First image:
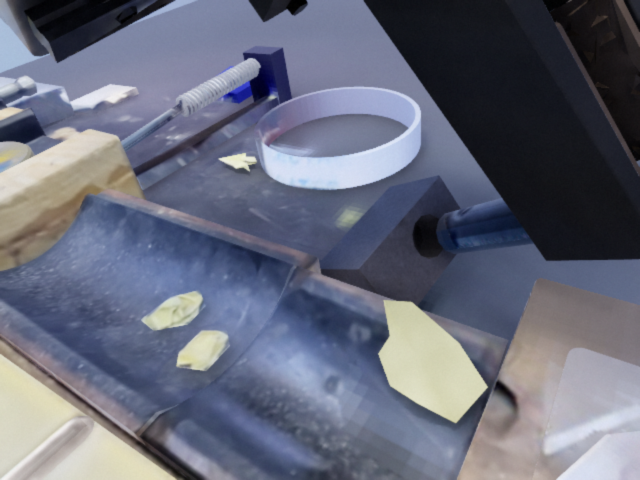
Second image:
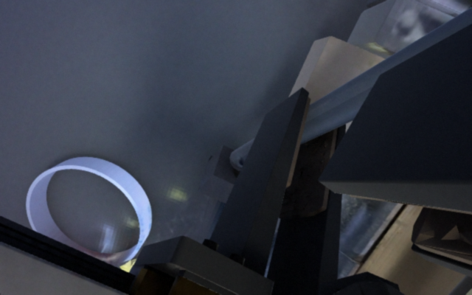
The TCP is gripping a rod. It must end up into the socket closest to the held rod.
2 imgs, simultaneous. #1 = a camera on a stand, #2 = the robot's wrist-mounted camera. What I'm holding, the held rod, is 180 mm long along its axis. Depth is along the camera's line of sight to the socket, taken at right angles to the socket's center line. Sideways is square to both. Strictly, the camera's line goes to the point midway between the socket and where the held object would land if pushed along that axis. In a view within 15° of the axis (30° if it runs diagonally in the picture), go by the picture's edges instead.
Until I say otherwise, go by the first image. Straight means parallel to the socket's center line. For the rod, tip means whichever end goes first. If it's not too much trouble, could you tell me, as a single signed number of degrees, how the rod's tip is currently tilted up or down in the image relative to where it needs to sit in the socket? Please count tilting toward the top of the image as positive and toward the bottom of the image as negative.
-4°
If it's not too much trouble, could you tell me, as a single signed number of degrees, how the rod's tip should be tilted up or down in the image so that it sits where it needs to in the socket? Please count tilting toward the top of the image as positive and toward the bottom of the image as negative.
+4°
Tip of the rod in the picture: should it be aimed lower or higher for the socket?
higher
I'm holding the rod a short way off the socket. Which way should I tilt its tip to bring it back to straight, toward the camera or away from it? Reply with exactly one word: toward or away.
toward
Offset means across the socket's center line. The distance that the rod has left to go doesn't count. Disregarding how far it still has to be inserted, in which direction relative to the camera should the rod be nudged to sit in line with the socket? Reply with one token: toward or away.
toward
